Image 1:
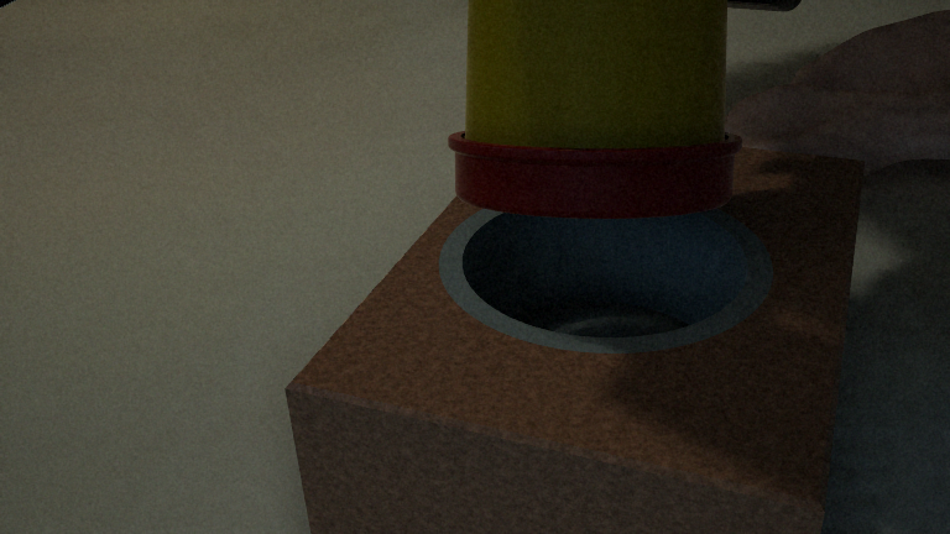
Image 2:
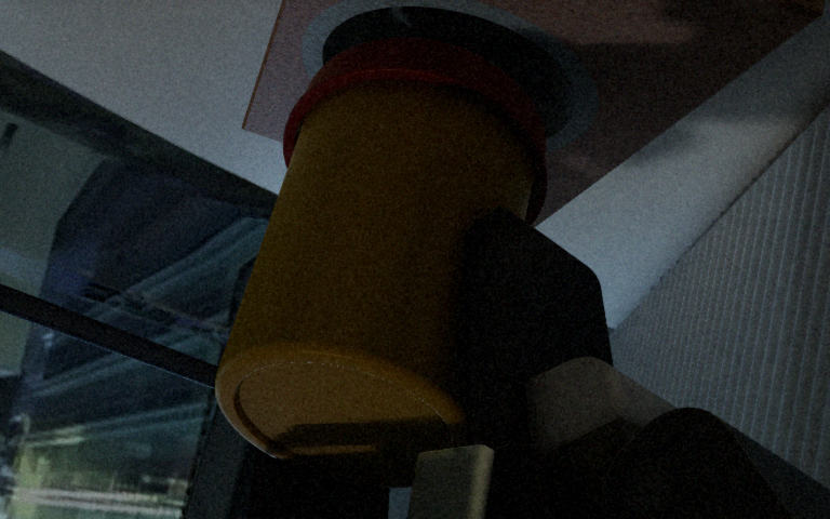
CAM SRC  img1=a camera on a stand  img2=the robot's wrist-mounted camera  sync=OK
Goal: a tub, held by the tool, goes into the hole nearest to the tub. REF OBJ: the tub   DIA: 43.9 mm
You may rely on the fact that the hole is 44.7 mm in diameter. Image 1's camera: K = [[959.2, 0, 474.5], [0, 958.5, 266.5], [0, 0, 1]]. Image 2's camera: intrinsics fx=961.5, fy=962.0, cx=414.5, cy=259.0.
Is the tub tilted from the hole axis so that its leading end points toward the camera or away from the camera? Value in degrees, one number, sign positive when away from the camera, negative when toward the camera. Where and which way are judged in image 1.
-18
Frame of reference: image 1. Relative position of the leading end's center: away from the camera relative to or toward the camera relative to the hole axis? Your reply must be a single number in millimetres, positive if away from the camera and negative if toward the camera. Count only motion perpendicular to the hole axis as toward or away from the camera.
+0.3
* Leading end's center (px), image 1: (591, 197)
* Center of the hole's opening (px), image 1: (602, 256)
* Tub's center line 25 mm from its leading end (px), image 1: (595, 30)
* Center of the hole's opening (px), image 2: (447, 86)
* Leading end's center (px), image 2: (423, 135)
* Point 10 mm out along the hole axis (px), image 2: (435, 136)
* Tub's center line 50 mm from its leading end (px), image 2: (354, 383)
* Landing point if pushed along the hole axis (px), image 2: (436, 83)
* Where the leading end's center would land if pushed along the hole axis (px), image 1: (589, 255)
